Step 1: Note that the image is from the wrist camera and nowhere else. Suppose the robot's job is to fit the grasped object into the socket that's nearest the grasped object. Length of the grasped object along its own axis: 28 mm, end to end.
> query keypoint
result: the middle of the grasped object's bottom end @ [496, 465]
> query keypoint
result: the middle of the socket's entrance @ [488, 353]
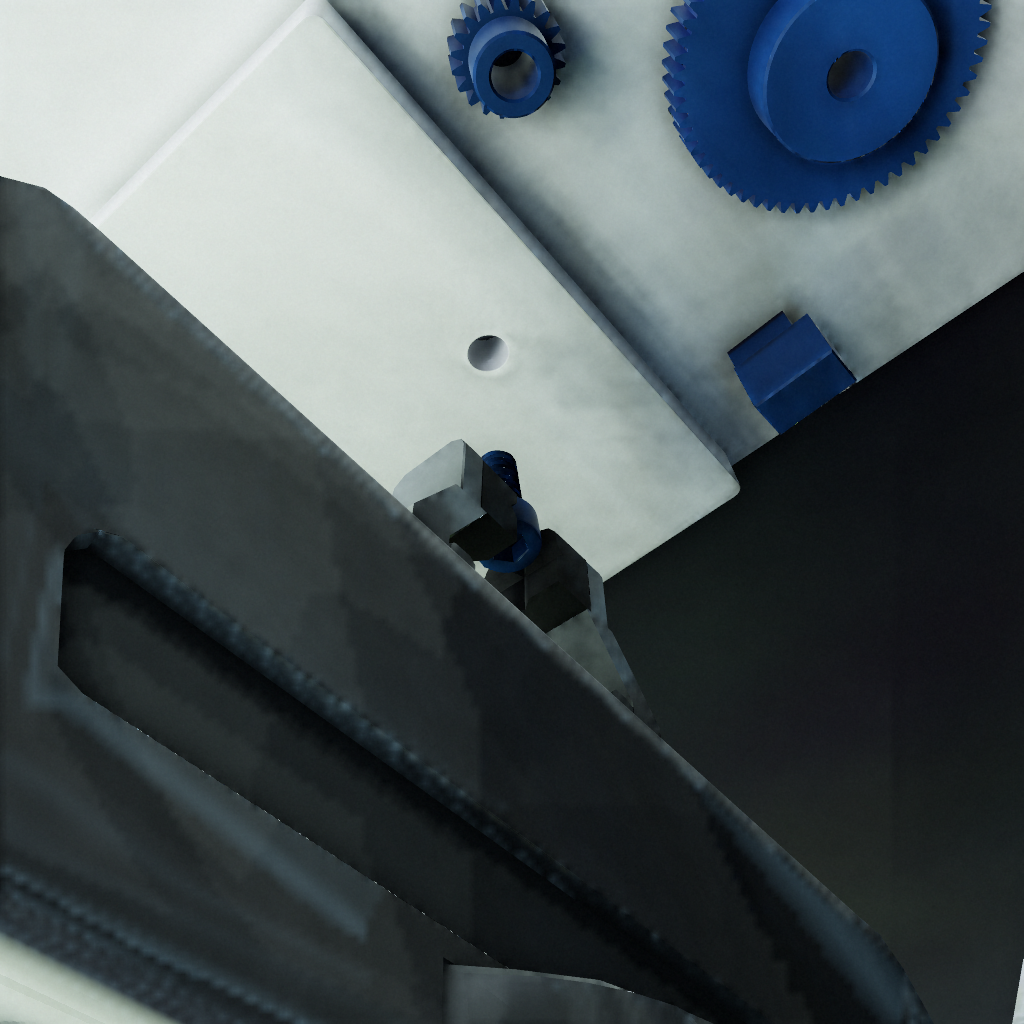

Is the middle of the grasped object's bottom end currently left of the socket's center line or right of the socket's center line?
left

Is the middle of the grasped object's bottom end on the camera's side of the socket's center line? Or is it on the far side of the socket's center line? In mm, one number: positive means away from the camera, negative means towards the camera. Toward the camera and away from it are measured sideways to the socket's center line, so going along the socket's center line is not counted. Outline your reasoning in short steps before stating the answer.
Leading end at [496, 465], socket at [488, 353]
Gap along the axis ≈ 30.0 mm
Pushed straight in, it lands at [483, 386]
Its miss has a component of 31.8 px away from the camera
Scale that way ≈ 3.82 px/mm
Offset = 31.8 / 3.82 = 8.3 mm
Answer: 8.3

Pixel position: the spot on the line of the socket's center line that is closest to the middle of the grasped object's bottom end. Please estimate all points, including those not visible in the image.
[502, 430]
